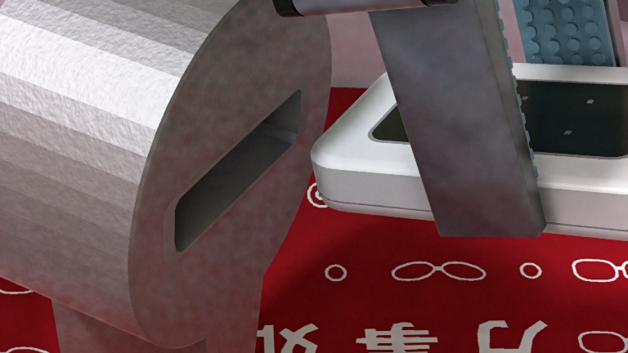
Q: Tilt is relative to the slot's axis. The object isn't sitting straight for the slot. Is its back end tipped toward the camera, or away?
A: Toward
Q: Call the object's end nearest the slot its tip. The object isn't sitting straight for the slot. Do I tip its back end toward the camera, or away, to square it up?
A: Away
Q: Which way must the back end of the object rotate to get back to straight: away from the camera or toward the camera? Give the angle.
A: Away from the camera, 10°
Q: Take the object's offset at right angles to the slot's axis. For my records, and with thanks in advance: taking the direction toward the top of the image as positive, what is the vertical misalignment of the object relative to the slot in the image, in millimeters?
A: +18 mm
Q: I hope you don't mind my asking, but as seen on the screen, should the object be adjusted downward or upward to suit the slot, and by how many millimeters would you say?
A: Downward, 18 mm
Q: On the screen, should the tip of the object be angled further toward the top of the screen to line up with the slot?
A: Yes
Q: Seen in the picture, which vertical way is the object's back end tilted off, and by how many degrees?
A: Up, 13°
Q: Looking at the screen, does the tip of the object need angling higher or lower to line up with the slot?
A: Higher
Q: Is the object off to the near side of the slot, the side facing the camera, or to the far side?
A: far
